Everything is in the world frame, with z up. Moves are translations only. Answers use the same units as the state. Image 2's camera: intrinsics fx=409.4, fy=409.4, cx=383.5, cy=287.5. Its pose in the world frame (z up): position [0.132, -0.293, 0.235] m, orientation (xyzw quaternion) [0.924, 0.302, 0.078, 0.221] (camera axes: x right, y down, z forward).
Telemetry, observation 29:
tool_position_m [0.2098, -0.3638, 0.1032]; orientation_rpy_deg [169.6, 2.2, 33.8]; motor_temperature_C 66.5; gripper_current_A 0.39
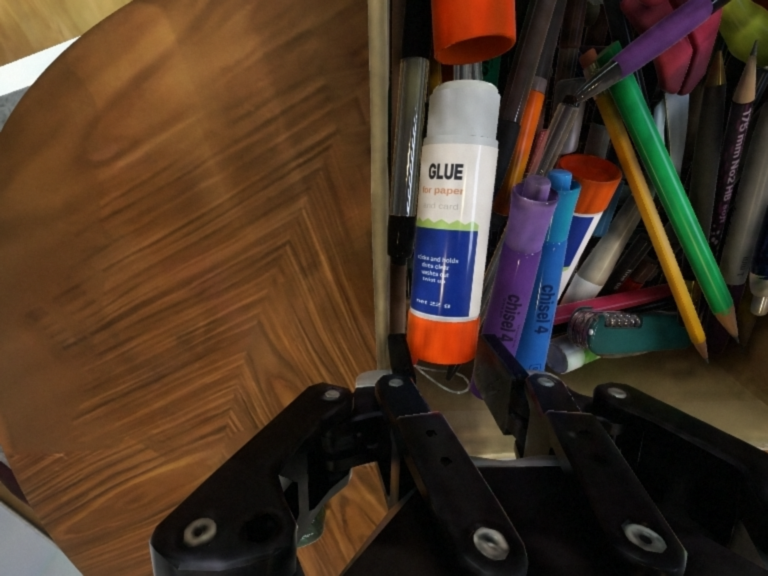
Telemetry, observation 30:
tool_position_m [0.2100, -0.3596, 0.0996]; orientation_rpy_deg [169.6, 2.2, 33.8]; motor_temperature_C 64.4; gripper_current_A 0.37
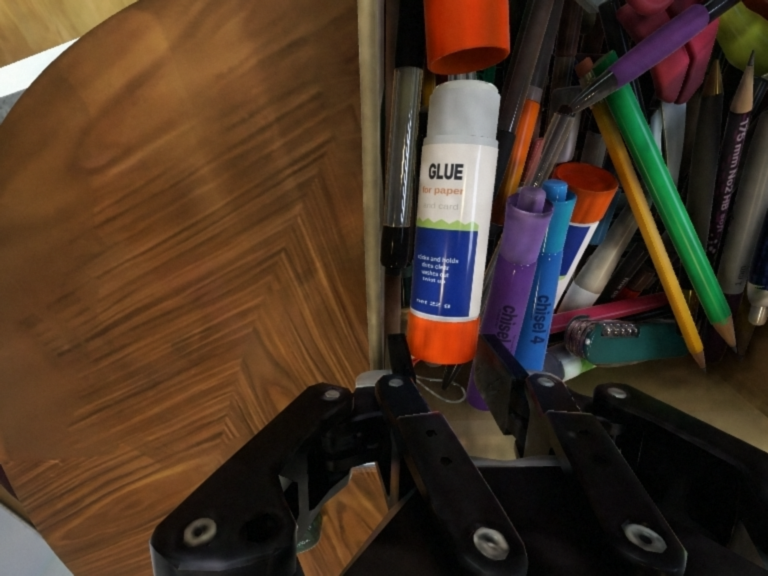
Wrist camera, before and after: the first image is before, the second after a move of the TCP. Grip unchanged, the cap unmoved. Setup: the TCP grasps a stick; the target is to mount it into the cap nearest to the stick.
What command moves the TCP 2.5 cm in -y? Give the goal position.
[0.2100, -0.3846, 0.0996]
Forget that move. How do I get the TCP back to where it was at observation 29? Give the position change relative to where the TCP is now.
[-0.0002, -0.0042, 0.0036]
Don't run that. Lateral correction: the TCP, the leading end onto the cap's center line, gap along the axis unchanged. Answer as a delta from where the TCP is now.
[0.0011, 0.0010, 0.0000]
